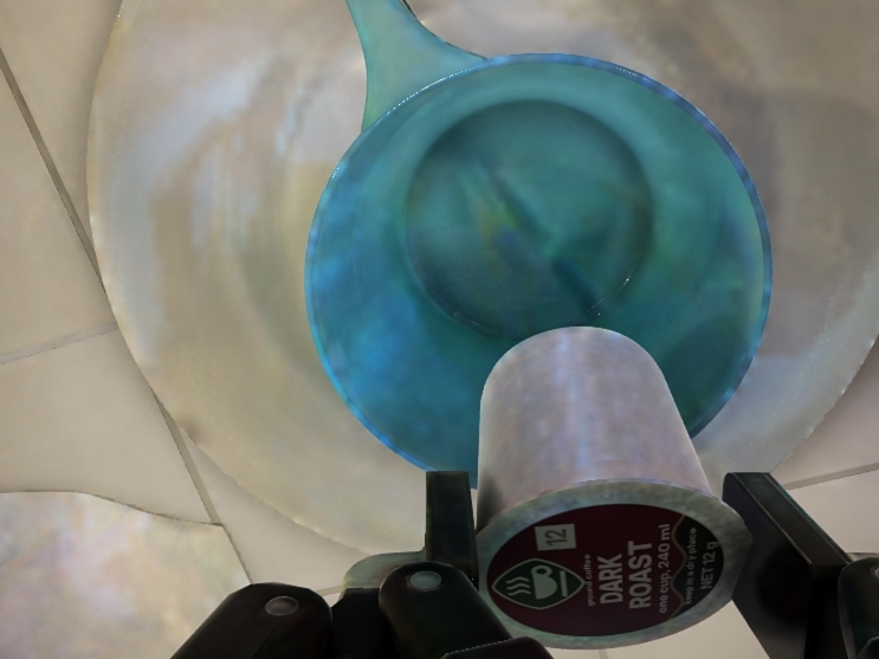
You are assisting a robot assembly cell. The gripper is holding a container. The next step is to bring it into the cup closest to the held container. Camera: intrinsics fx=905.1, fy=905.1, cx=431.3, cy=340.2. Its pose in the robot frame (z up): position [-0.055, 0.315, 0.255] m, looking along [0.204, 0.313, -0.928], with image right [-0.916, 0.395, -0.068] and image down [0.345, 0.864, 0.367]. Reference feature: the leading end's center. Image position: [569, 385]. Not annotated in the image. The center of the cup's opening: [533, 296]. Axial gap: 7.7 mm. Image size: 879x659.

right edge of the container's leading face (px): [655, 372]
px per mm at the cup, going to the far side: 4.5
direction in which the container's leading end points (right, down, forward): [-0.01, -0.68, 0.74]
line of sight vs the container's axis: 46°
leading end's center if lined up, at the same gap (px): [534, 308]
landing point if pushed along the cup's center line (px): [567, 370]
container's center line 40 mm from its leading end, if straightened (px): [586, 483]

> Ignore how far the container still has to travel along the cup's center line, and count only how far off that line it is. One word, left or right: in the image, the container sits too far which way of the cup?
right

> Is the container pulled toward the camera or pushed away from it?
pushed

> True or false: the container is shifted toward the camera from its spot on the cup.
False

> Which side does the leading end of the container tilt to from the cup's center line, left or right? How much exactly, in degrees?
left, 1°

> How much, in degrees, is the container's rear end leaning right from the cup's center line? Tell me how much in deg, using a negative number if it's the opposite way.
1

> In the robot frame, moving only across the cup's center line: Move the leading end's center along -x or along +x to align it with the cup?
+x

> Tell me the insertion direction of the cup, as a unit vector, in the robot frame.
[0.00, 0.00, -1.00]

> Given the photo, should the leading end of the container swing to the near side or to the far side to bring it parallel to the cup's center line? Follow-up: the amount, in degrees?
far side, 21°

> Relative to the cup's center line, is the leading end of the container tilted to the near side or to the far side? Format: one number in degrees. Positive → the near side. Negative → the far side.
21

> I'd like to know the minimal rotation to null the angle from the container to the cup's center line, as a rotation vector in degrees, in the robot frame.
[21, -4, 0]

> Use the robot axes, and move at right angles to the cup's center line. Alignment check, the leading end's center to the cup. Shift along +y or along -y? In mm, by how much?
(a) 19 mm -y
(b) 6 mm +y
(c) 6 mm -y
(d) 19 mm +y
a
